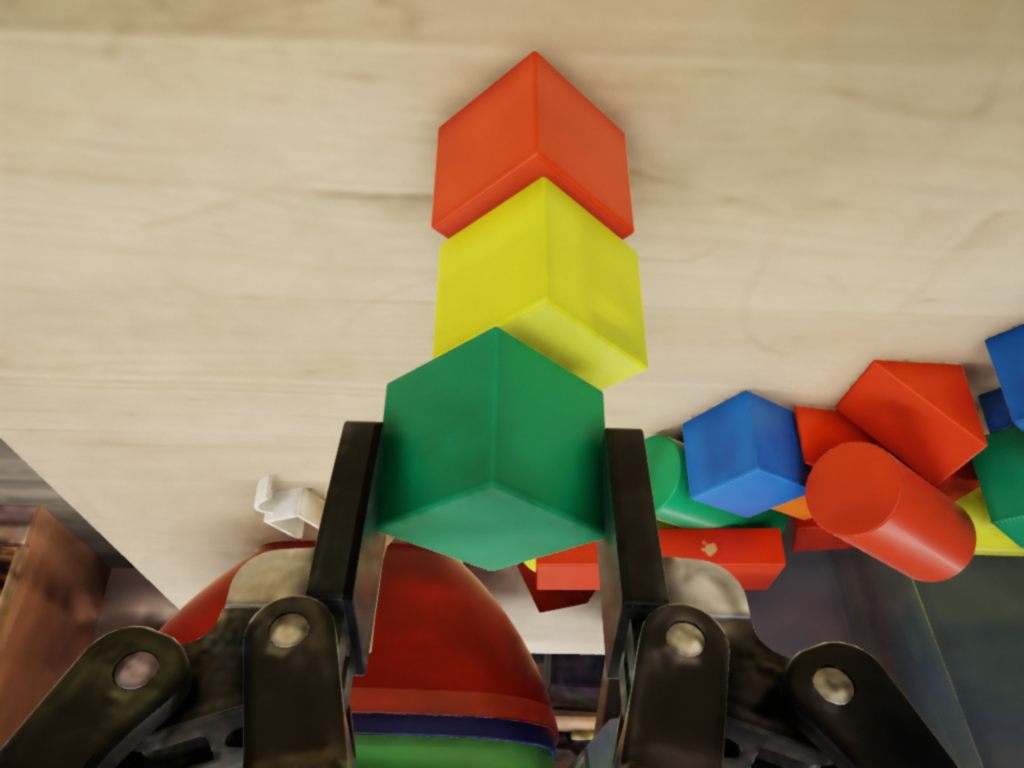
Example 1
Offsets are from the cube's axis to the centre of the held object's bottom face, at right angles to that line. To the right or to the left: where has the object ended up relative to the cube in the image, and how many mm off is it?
To the left, 8.5 mm
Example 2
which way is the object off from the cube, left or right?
left
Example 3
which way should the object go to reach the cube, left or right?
right
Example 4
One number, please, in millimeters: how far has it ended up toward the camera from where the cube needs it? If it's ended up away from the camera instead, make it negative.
-2.2 mm
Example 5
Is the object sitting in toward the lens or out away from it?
out
